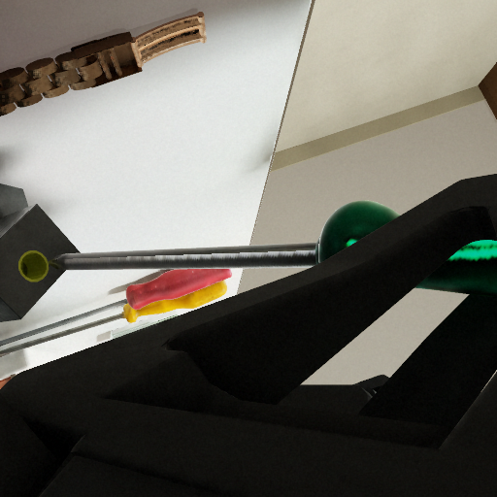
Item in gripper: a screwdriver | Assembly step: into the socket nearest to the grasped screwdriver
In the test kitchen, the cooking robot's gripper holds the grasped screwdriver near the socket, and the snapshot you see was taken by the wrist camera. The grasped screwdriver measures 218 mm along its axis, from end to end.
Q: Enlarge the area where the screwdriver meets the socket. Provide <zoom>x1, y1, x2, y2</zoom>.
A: <zoom>0, 210, 100, 310</zoom>
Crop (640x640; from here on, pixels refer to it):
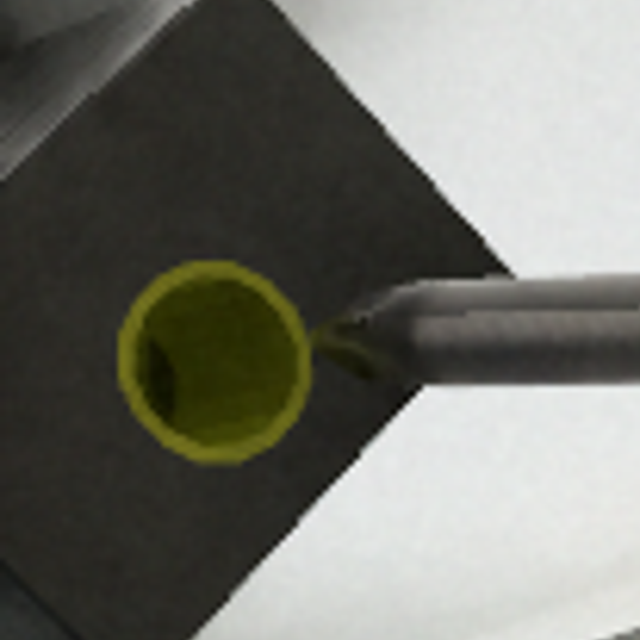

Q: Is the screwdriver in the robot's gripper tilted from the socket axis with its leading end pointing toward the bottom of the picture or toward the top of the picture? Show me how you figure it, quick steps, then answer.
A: Leading end at [310, 338]
20 mm back along its center line: [501, 333]
If it were straight, that would be at [507, 289]
The difference has a component of 40.9 px toward the bottom of the picture
At about 19.8 px/mm, that's 40.9 / 19.8 = 2.1 mm
Its back end leans asin(2.1 / 20) = 6° that way, so its leading end points toward the top of the picture
Answer: up

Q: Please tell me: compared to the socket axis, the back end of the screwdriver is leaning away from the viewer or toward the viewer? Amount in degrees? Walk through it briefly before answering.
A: If it were straight, the screwdriver would be seen about 29° from end-on
It's seen about 27° from end-on
Its back end leans 29 - 27 = 2° toward the viewer, so its leading end points away from the viewer
Answer: 2° toward
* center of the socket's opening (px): [216, 361]
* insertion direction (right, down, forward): [-0.73, 0.14, 0.67]
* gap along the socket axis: 10.6 mm
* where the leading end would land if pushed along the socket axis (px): [216, 362]
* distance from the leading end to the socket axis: 0.0 mm
